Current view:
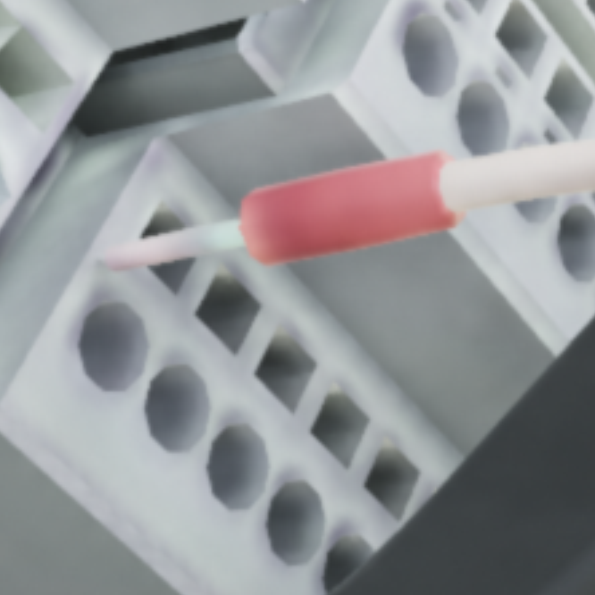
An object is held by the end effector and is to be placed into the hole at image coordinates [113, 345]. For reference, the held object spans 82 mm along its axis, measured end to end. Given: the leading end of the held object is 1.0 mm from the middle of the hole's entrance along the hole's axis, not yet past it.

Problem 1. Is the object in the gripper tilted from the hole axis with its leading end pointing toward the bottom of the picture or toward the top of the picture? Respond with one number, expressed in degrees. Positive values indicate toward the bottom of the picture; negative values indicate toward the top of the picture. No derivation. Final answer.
0.4
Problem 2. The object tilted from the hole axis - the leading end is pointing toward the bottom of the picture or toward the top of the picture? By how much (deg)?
0.4° down
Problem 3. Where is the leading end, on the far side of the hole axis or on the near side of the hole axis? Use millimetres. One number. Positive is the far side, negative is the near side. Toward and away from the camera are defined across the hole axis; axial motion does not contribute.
-0.2
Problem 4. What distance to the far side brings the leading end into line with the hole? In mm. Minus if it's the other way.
0.2
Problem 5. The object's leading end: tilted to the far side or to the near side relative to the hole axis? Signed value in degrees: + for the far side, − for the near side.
-11.4
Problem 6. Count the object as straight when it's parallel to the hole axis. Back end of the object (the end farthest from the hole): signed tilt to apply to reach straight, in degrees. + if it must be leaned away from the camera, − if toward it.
-11.4°
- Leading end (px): (110, 259)
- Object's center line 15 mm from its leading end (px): (387, 203)
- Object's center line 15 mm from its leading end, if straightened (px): (352, 211)
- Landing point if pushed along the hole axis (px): (95, 262)
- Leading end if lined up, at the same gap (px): (128, 342)
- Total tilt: 11.4°
